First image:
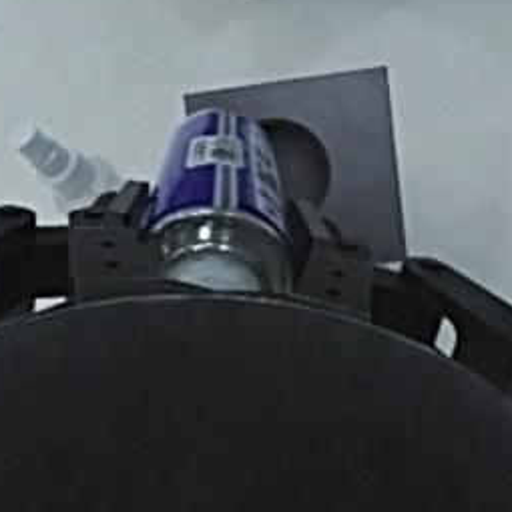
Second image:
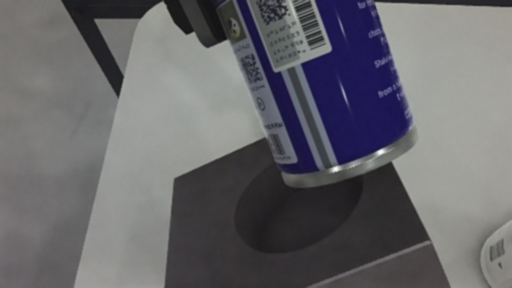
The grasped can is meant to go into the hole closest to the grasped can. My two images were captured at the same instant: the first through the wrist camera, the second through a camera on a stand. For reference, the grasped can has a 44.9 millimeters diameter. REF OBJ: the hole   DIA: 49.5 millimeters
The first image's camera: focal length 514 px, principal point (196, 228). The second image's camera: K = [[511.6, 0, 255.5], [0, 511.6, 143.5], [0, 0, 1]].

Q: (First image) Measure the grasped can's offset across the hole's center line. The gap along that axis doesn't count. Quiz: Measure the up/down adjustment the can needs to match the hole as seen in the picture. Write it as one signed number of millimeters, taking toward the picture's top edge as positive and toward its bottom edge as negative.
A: -6 mm
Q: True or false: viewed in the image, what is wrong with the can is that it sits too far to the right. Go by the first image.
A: False
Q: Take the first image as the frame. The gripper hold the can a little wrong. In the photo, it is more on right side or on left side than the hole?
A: Left side
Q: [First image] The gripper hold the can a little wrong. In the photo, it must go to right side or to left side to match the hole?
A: Right side
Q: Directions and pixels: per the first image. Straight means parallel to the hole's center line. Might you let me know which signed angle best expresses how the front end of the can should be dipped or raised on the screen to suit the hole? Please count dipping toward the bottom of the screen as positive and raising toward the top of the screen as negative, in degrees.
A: +25°
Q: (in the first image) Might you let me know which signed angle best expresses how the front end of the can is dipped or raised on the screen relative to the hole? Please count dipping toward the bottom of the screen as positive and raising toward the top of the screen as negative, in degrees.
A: -25°
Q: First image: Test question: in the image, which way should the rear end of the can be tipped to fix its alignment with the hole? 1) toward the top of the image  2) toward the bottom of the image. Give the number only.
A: 1
